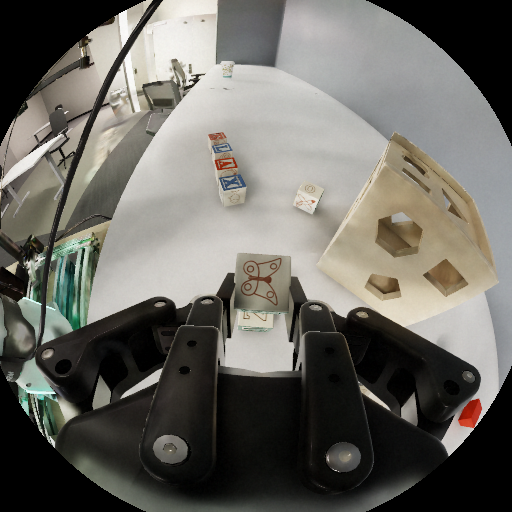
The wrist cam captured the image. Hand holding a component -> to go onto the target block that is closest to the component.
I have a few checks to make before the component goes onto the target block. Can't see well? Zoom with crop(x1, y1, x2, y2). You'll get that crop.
crop(230, 260, 330, 360)
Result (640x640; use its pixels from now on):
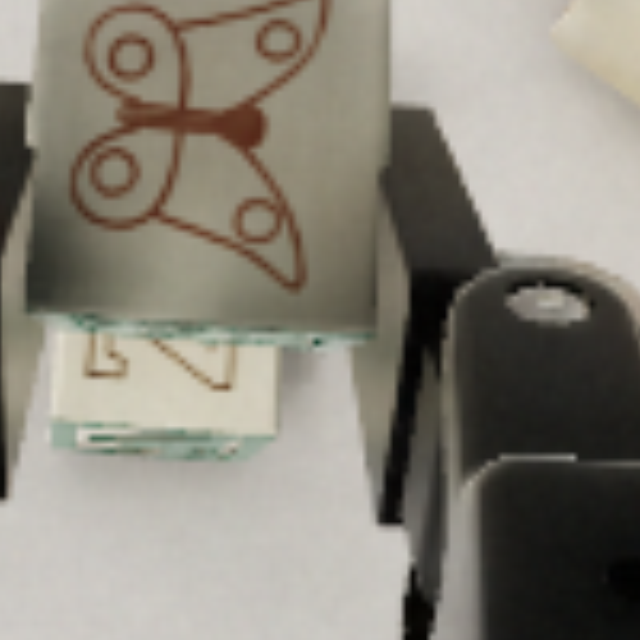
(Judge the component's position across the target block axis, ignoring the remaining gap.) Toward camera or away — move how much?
3.9 mm toward the camera.
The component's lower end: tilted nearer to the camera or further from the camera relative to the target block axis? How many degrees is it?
Further, 11°
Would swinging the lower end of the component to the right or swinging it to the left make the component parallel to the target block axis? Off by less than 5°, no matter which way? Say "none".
none
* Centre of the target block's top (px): [172, 315]
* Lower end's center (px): [206, 197]
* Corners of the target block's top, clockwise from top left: [68, 194], [288, 213], [281, 438], [47, 421]
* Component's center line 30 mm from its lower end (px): [211, 137]
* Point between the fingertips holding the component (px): [204, 194]
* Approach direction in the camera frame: [-0.08, 0.49, 0.87]
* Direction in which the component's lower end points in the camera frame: [0.02, 0.34, 0.94]
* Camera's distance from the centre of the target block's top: 16.2 cm
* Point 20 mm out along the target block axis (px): [187, 275]
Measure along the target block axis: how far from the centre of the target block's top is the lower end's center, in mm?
Can't tell exactly when looking along the axis: probably 29 to 46 mm. A look from the side would settle it.
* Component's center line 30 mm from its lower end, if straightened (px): [247, 77]
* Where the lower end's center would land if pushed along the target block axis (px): [175, 286]
